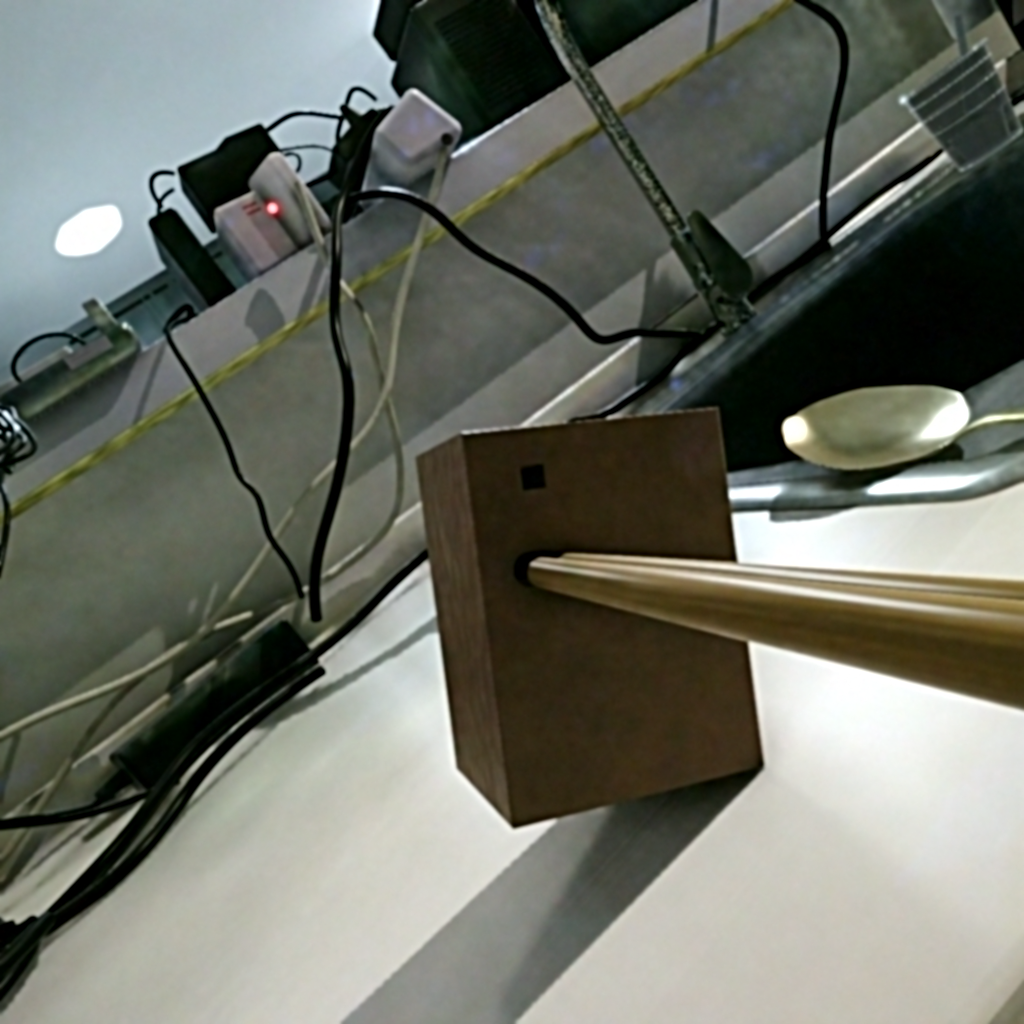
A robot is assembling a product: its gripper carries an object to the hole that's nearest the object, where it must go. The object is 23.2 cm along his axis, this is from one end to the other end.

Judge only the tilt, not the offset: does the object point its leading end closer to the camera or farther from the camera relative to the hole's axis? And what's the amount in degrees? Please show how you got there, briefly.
If it were straight, the object would be seen about 21° from end-on
It's seen about 20° from end-on
Its back end leans 21 - 20 = 1° closer to the camera, so its leading end points farther from the camera
So: Farther, 1°
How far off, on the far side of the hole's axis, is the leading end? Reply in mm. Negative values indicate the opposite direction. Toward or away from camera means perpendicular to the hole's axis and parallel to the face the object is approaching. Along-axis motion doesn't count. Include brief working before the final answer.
Leading end at (553, 570), hole at (544, 567)
Gap along the axis ≈ 2.5 mm
Pushed straight in, it lands at (548, 569)
Its miss has a component of 4.2 px farther from the camera
Scale that way ≈ 5.19 px/mm
Offset = 4.2 / 5.19 = 0.8 mm
So: 0.8
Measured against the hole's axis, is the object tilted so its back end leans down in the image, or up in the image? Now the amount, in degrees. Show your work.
Leading end at (553, 570)
50 mm back along its center line: (697, 591)
If it were straight, that would be at (699, 581)
The difference has a component of 9.8 px down in the image
At about 8.31 px/mm, that's 9.8 / 8.31 = 1.2 mm
Its back end leans asin(1.2 / 50) = 1° that way, so its leading end points up in the image
So: Down, 1°
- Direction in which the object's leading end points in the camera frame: [-0.30, 0.02, 0.95]
